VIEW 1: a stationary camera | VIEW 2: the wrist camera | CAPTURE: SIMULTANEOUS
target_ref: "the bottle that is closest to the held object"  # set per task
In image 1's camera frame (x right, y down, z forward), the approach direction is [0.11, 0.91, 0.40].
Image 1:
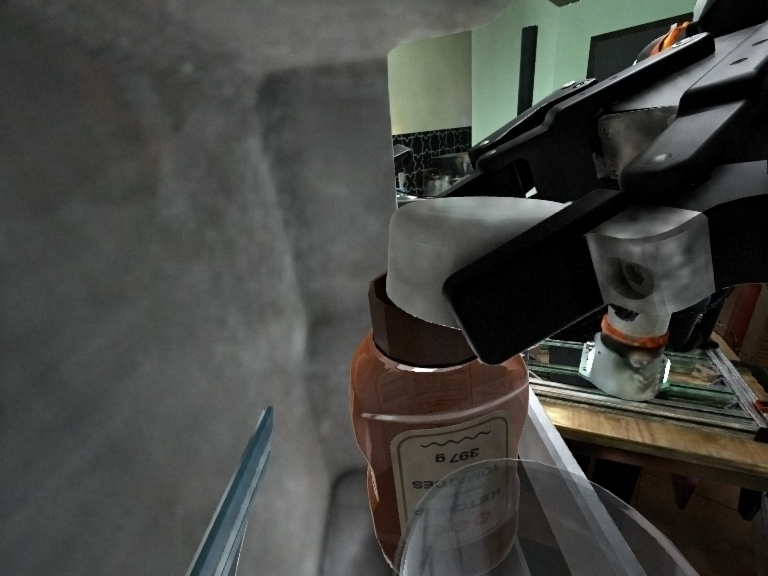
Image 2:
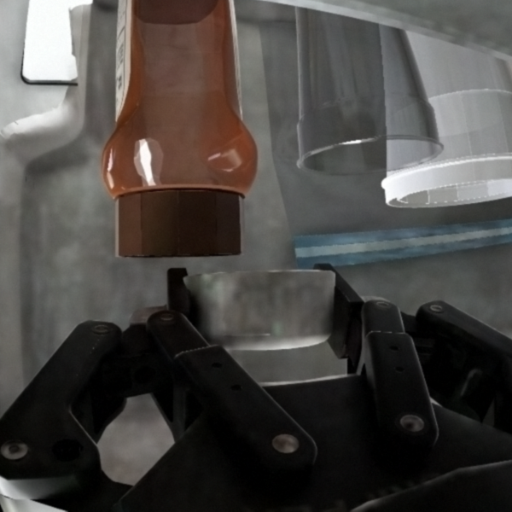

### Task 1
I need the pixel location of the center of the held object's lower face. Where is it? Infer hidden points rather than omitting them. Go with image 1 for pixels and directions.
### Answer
[477, 288]
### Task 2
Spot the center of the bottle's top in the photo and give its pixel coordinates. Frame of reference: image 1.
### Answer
[429, 282]
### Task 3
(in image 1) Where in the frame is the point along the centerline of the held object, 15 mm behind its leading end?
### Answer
[482, 239]
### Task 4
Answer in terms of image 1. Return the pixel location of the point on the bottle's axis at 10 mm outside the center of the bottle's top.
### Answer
[428, 257]
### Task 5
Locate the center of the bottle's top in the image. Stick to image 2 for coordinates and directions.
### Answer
[179, 256]
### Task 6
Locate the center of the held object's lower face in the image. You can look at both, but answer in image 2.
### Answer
[259, 276]
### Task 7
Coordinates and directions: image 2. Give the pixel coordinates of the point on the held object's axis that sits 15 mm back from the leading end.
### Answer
[259, 318]
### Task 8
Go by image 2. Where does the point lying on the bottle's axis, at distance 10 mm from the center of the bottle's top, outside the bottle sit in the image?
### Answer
[180, 283]
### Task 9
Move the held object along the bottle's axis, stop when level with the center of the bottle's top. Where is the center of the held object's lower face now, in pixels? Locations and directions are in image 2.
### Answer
[258, 254]
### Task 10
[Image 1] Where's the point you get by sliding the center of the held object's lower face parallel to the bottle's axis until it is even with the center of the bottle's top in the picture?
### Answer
[477, 312]
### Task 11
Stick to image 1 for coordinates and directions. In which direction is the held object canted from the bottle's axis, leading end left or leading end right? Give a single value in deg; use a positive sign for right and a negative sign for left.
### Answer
-5
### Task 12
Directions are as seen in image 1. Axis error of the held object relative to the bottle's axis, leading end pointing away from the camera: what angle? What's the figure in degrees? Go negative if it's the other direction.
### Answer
-3
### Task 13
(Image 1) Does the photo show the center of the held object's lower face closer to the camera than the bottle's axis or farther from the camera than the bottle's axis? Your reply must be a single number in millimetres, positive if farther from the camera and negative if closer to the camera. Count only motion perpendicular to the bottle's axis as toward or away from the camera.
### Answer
-24.1
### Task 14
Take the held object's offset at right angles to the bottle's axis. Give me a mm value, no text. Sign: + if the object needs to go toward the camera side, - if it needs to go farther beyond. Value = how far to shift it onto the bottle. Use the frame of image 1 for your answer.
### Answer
-24.1
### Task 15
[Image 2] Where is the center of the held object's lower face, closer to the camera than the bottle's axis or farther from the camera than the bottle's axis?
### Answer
closer
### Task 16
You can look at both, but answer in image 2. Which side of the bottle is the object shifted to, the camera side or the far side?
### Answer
The camera side, 3.1 mm.
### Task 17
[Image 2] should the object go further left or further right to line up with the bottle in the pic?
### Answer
further left
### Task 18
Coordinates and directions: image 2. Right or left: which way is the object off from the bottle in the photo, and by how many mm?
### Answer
Right, 28.5 mm
